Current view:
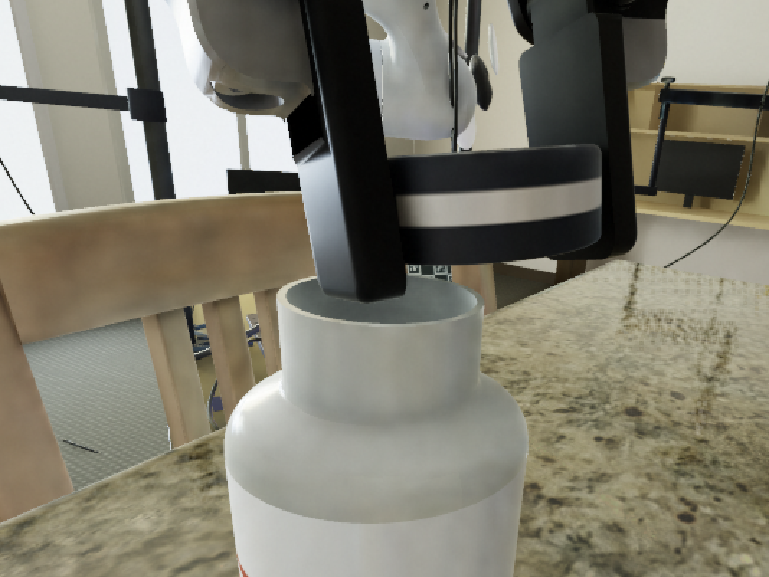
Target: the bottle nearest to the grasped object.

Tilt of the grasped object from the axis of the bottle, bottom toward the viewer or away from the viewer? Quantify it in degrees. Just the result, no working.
1° toward
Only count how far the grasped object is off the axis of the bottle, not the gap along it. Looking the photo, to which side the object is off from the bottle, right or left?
Right
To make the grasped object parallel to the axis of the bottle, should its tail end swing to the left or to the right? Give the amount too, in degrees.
8° right
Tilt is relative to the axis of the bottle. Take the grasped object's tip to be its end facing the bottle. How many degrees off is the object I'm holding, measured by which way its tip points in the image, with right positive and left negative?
8°
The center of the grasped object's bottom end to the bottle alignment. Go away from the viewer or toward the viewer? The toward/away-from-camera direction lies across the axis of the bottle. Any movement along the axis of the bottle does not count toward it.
toward
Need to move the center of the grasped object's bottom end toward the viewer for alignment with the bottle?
yes
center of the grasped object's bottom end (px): [482, 242]
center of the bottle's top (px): [384, 295]
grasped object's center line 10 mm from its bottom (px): [478, 180]
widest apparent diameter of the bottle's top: 207 px
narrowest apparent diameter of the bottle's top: 53 px
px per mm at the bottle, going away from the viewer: 1.7
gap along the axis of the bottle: 7.5 mm
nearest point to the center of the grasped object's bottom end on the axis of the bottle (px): [384, 246]
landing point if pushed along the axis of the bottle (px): [479, 285]
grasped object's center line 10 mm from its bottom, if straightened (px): [487, 180]
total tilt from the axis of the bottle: 8°
